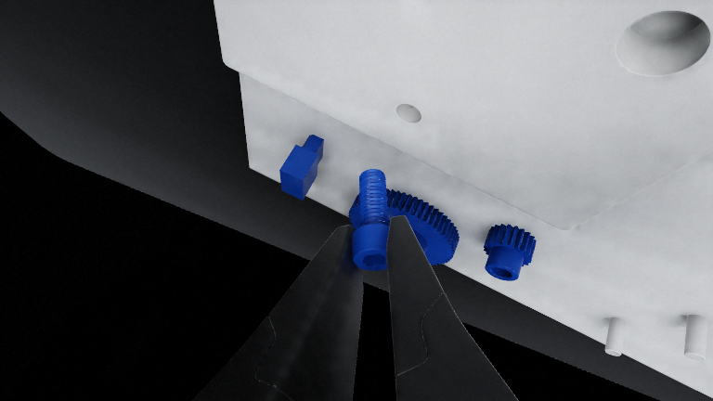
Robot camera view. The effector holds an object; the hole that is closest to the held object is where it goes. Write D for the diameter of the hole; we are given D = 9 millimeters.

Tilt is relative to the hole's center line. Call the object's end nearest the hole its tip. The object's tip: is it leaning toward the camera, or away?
away

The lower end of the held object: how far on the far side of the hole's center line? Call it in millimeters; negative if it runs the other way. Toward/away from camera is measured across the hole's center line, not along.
-4.9

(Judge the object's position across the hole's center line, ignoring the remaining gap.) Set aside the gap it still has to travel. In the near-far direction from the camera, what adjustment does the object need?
Move it farther from the camera.
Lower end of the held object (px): [372, 177]
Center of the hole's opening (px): [408, 114]
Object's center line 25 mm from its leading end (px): [375, 250]
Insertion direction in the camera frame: [0.41, -0.80, 0.44]
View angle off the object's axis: 52°
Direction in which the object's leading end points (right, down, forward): [-0.01, -0.82, 0.58]
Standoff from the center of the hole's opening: 31.6 mm
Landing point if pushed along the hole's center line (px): [409, 104]
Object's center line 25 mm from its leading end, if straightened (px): [336, 247]
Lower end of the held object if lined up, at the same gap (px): [372, 185]
